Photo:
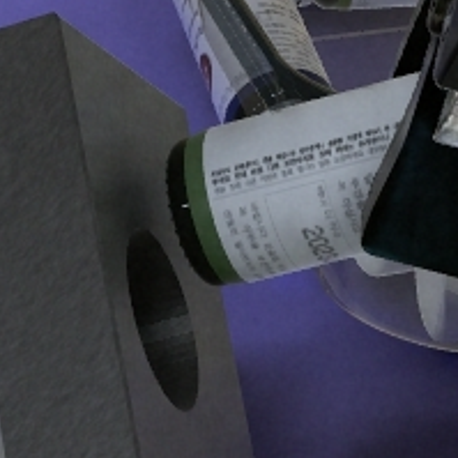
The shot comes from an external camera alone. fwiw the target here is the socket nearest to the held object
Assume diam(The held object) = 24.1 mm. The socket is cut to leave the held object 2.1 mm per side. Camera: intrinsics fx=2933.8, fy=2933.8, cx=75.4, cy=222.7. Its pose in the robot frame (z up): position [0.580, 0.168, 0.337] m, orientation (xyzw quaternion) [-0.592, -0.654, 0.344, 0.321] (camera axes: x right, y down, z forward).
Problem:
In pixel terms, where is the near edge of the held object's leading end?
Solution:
(168,220)

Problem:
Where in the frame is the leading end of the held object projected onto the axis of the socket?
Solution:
(196,310)

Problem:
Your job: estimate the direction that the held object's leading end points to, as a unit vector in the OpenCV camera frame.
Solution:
[-0.92, 0.24, 0.31]

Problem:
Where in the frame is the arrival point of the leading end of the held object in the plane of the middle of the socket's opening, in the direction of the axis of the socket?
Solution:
(157,224)

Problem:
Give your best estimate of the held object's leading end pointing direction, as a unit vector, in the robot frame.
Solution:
[-0.04, -0.92, -0.39]

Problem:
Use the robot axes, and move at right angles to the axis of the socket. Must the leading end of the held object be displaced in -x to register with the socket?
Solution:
No

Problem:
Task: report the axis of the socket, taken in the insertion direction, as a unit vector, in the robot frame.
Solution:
[-0.02, -0.92, -0.40]

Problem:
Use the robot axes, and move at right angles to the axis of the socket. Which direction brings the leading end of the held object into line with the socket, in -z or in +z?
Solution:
-z

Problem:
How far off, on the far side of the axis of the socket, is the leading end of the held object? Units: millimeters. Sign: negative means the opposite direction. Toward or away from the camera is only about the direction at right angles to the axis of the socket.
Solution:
10.2

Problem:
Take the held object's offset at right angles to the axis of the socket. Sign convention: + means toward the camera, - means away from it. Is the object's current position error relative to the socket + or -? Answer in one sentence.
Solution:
The error is -.

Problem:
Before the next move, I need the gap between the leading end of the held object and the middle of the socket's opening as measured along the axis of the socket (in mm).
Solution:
5.2

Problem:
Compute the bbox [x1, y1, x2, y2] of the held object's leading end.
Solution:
[161, 143, 216, 288]

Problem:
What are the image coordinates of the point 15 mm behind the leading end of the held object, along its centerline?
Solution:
(282,191)

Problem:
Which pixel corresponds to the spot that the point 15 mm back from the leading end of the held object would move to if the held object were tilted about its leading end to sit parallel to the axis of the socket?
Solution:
(281,189)

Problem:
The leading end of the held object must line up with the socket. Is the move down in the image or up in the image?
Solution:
Down

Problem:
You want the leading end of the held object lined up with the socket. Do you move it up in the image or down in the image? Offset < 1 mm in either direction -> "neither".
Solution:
Down

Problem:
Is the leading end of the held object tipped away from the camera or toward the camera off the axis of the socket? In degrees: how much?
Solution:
0.5 degrees away

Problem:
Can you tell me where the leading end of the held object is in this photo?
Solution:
(189,215)

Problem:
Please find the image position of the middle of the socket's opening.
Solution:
(163,319)

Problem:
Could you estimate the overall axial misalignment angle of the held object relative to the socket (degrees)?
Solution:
1.3
